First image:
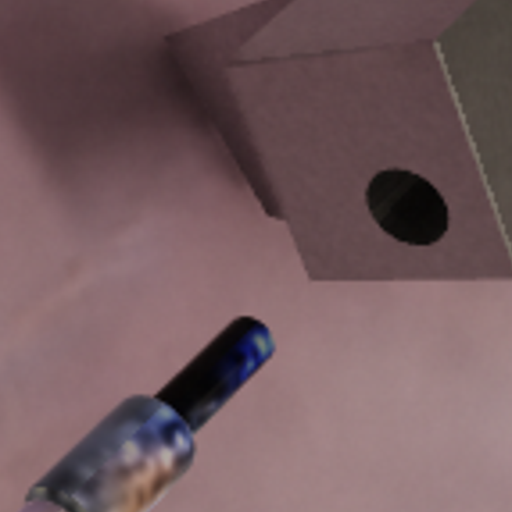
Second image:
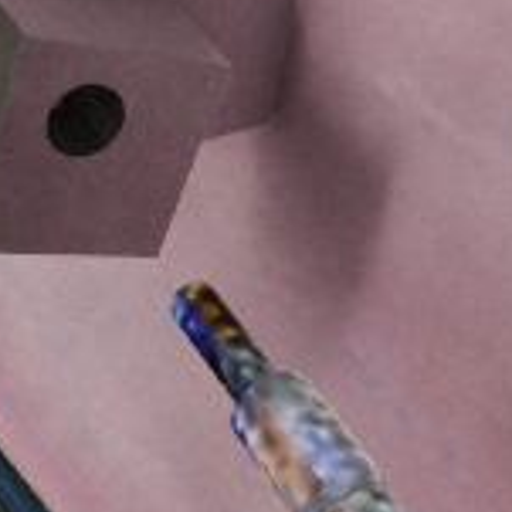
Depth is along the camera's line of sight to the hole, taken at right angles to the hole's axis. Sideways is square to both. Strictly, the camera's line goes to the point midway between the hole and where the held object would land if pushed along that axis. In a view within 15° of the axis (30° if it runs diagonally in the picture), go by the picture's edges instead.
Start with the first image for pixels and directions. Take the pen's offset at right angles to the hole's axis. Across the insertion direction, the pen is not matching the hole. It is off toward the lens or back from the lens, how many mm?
Toward the lens, 3 mm.

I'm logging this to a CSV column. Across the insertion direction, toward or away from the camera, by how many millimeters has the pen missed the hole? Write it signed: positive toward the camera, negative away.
3

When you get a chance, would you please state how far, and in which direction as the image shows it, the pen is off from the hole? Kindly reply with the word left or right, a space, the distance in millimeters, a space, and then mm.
left 3 mm
